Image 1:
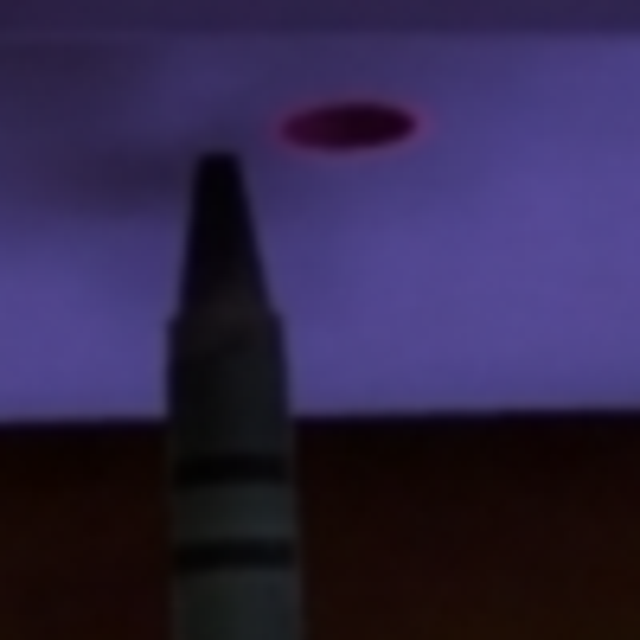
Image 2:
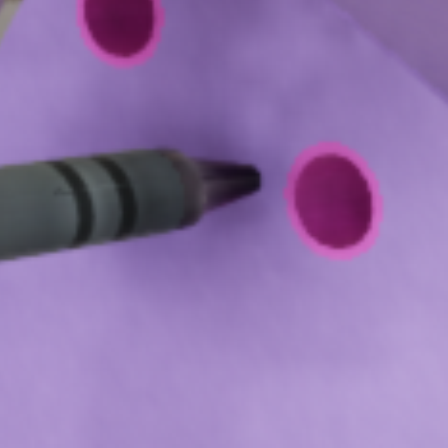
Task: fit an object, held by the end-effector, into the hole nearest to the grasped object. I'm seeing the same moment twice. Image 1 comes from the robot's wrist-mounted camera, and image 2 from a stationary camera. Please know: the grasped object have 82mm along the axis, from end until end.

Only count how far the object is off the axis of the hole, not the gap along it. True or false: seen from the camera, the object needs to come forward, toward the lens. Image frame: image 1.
True
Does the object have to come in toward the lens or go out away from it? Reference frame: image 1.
in
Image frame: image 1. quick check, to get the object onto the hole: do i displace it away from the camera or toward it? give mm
toward the camera, 2.1 mm
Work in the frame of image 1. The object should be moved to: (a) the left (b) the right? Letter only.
b
